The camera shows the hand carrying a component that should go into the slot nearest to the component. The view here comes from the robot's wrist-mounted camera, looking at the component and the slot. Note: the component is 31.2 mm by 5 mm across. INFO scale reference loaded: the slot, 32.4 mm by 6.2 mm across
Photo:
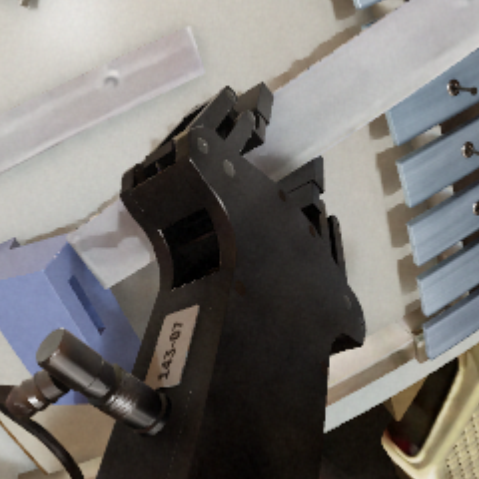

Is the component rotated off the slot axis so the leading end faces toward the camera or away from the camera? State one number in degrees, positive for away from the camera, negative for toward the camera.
3
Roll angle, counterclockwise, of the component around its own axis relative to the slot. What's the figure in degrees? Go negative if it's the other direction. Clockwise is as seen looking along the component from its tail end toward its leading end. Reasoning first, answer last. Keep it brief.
Across its leading end, its midline runs from (65,237) to (107,287)
Matched to the slot, that would run from (65,238) to (107,286)
So it's rolled about 2° clockwise
So: -2
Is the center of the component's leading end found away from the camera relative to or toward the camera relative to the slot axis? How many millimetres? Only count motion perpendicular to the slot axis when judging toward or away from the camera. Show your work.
Leading end at (86,262), slot at (87,305)
Gap along the axis ≈ 3.8 mm
Pushed straight in, it lands at (80,264)
Its miss has a component of 2.3 px away from the camera
Scale that way ≈ 1.28 px/mm
Offset = 2.3 / 1.28 = 1.8 mm
So: 1.8 mm away
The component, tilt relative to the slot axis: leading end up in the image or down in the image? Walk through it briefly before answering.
Leading end at (86,262)
50 mm back along its center line: (166,211)
If it were straight, that would be at (179,239)
The difference has a component of 30.2 px up in the image
At about 2.36 px/mm, that's 30.2 / 2.36 = 12.8 mm
Its tail end leans asin(12.8 / 50) = 15° that way, so its leading end points down in the image
So: down
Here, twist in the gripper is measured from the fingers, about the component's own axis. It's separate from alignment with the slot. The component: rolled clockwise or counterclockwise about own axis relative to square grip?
clockwise
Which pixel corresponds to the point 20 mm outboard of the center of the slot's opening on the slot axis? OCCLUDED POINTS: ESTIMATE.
(122,298)
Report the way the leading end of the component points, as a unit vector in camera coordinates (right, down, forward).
[-0.75, 0.51, 0.41]
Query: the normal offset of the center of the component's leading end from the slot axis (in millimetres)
19.8
